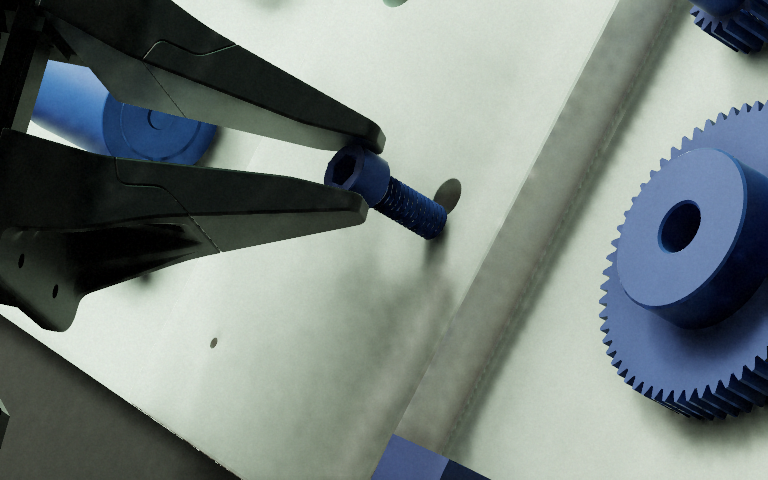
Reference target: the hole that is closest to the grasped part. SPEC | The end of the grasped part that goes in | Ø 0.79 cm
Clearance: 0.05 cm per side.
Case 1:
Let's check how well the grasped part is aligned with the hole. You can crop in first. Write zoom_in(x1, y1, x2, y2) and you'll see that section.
zoom_in(270, 120, 480, 330)
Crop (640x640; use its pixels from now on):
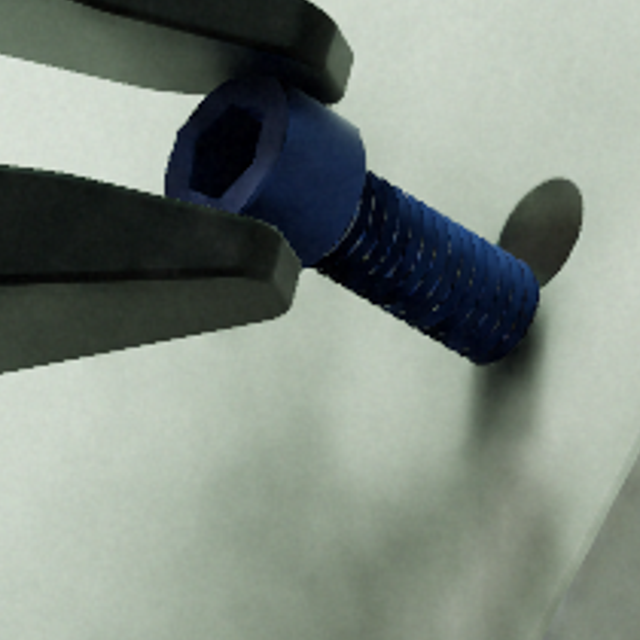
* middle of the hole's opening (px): (537, 236)
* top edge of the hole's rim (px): (568, 180)
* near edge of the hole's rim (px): (568, 254)
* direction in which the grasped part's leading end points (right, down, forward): [0.70, 0.40, 0.60]
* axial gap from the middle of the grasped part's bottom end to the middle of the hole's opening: 1 mm
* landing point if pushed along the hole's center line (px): (512, 320)
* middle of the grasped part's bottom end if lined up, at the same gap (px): (527, 231)
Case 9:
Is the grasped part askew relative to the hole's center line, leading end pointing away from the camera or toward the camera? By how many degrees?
away, 4°
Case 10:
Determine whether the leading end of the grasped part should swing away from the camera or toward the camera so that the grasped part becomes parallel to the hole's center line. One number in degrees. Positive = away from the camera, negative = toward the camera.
-4
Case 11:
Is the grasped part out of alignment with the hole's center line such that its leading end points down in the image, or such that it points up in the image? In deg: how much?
down, 1°
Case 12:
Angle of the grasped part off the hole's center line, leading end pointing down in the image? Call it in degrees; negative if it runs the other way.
+1
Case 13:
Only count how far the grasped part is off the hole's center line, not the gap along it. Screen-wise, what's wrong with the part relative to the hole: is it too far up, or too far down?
It's too far down on the screen.
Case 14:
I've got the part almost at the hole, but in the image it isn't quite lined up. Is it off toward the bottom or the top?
bottom
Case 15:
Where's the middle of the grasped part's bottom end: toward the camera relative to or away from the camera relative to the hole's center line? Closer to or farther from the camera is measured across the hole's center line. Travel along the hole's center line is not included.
toward
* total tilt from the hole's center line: 4°
